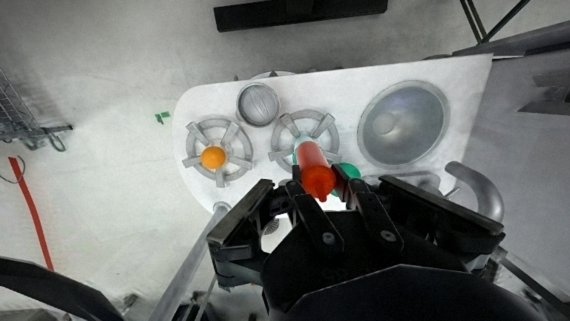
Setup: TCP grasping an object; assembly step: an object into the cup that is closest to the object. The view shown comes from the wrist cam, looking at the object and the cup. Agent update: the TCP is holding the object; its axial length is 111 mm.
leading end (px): (308, 152)
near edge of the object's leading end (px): (304, 141)
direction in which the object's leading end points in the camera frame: [0.03, -0.37, 0.93]
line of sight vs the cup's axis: 21 deg
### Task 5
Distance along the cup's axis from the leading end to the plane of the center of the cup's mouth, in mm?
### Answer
Can't tell exactly from this far: about 11 to 38 mm. A closer look would help.
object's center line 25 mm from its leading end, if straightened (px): (310, 158)
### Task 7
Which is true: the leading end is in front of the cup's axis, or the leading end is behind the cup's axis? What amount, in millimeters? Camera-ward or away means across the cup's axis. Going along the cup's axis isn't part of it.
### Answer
14 mm in front
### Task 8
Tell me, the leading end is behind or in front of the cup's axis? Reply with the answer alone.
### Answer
in front
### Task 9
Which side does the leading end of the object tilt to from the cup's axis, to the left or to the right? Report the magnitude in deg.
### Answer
0 deg
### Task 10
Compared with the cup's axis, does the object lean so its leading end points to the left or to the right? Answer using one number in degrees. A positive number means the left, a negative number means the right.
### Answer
0
